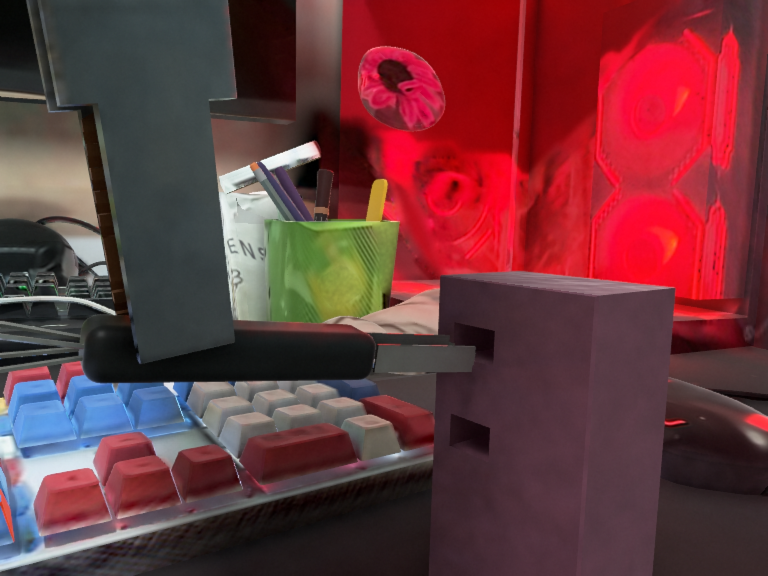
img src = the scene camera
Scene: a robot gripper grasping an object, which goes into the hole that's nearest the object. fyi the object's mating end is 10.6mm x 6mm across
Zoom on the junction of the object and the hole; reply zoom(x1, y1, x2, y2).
zoom(320, 240, 520, 440)
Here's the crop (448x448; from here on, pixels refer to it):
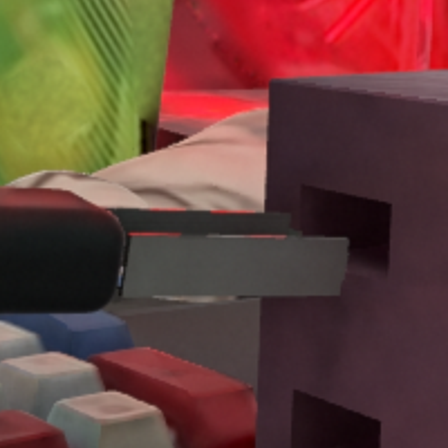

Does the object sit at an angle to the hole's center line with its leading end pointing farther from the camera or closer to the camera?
closer

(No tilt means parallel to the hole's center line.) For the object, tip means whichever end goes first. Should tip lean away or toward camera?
away

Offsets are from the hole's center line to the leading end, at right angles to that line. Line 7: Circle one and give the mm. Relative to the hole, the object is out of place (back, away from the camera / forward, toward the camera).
Back, away from the camera, 2 mm

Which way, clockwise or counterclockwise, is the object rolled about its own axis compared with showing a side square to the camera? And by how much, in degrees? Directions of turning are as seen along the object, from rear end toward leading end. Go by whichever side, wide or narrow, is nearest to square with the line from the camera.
16° clockwise

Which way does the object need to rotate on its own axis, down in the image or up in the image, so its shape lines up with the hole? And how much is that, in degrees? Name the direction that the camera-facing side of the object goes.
5° up

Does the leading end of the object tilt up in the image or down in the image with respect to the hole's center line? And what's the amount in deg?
8° down

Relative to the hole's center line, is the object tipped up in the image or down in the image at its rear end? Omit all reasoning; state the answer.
up

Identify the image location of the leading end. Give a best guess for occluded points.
(316, 253)

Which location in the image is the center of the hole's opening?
(343, 232)

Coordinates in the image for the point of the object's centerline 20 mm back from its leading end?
(156, 250)

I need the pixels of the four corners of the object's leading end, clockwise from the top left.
(291, 212), (353, 239), (343, 295), (282, 266)

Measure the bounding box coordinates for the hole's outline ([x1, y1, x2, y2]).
[298, 184, 391, 283]

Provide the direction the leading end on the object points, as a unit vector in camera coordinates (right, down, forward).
[0.85, 0.07, 0.52]

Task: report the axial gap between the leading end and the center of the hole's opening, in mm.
2

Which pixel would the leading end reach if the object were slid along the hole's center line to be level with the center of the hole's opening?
(331, 250)

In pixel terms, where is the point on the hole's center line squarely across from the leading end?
(328, 234)

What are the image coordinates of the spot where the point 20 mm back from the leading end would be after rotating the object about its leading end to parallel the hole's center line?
(171, 277)
